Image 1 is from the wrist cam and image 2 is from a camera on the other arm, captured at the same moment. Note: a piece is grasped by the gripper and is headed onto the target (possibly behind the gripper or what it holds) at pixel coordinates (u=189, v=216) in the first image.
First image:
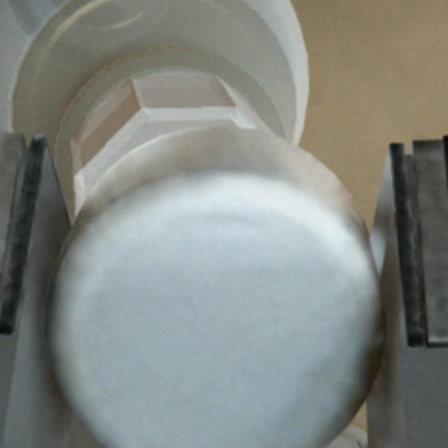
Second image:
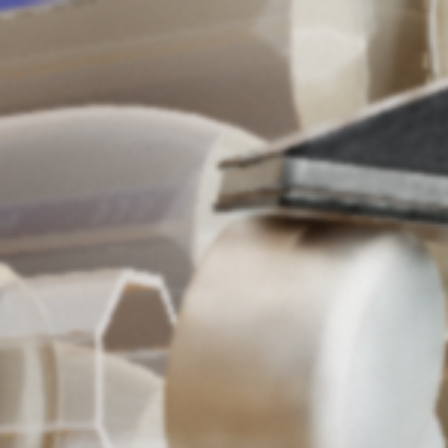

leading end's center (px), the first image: (220, 272)
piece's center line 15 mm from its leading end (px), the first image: (214, 330)
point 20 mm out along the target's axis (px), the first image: (215, 291)
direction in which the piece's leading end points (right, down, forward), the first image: [0.03, -0.35, 0.94]
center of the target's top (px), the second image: (143, 385)
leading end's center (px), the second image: (231, 361)
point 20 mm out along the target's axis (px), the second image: (323, 373)
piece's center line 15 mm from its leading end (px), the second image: (364, 379)
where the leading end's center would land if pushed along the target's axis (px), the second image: (154, 367)
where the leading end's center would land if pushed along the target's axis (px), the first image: (208, 241)
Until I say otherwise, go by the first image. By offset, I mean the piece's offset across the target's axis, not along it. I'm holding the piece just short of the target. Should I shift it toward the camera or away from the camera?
I should shift it toward the camera.
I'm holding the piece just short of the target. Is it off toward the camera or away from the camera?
It's off away from the camera.
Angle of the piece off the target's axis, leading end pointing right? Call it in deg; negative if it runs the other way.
9.5
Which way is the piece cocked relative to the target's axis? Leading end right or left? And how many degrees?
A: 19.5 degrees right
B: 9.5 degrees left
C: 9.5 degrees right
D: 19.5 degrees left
C
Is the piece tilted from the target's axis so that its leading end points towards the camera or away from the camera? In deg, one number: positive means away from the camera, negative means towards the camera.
6.6
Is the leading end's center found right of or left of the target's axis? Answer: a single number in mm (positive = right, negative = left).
1.1
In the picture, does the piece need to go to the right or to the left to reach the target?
It needs to go to the left.
